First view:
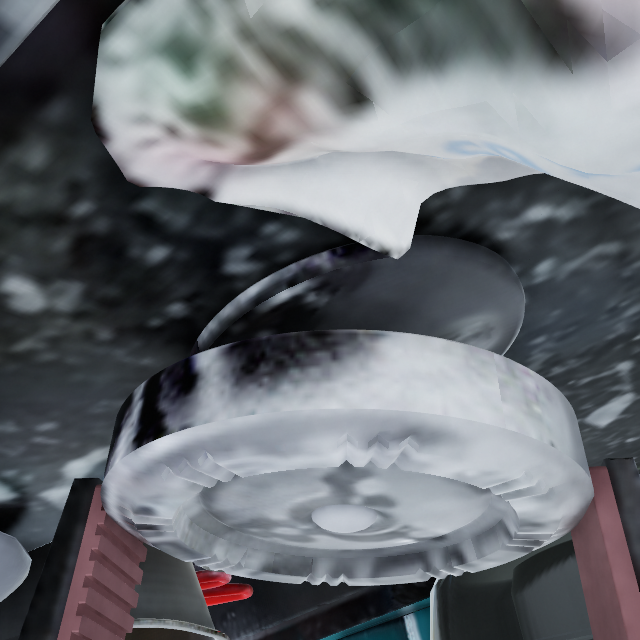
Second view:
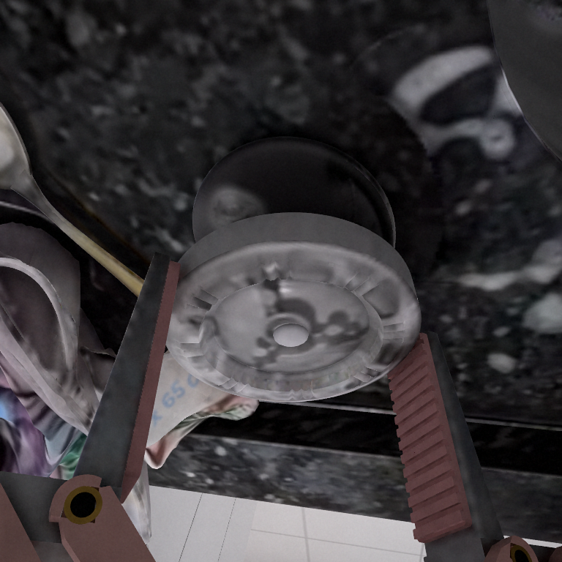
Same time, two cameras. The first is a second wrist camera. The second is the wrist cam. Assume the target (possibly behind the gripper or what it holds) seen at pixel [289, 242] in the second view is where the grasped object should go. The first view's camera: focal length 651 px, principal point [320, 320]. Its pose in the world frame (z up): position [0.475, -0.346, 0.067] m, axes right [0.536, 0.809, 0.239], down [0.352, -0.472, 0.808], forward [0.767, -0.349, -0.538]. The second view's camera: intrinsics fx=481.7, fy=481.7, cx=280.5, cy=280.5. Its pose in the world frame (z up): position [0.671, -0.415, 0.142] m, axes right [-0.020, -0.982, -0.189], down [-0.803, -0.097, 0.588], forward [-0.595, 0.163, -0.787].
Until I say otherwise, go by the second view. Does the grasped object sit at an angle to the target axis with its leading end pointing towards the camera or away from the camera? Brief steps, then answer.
Leading end at [290, 307]
10 mm back along its center line: [290, 332]
If it were straight, that would be at [284, 328]
The difference has a component of 2.7 px away from the camera
At about 2.39 px/mm, that's 2.7 / 2.39 = 1.1 mm
Its rear end leans asin(1.1 / 10) = 6° that way, so its leading end points towards the camera
=> Towards
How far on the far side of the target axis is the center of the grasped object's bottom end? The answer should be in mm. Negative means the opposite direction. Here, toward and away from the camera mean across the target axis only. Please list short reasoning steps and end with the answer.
The second view: leading end at [290, 307], target at [289, 242]
The first view: leading end at [343, 454], target at [363, 369]
Let g be the gap along the axis, d the offset away from the second view's camera, and s the offset to the right in the second view
s ≈ 6.5 mm
In the second view it looks 19.7 mm out along the axis: 0.55 g + 0.83 d - 0.03 s = 19.7
In the first view it looks 13.0 mm out along the axis: 0.89 g - 0.45 d + 0.06 s = 13.0
Solving: g = 19.7 mm, d = 10.9 mm
=> +10.9
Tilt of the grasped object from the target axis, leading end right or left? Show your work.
Leading end at [290, 307]
10 mm back along its center line: [290, 332]
If it were straight, that would be at [284, 328]
The difference has a component of 7.4 px right
At about 3.28 px/mm, that's 7.4 / 3.28 = 2.3 mm
Its rear end leans asin(2.3 / 10) = 13° that way, so its leading end points left
=> Left
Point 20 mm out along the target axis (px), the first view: [392, 460]
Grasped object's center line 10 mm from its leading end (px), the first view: [344, 510]
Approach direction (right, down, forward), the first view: [-0.24, -0.81, 0.54]
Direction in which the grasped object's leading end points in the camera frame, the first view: [0.01, -0.81, 0.58]
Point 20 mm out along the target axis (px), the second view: [277, 276]
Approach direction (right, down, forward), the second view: [0.19, -0.59, 0.79]
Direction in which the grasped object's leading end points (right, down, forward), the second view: [-0.01, -0.72, 0.69]
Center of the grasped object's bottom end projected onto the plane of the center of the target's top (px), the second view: [299, 272]
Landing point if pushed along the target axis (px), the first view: [317, 359]
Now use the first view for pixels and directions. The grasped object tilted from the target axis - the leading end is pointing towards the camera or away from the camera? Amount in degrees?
4 deg away
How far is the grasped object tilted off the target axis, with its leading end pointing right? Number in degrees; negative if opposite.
+14
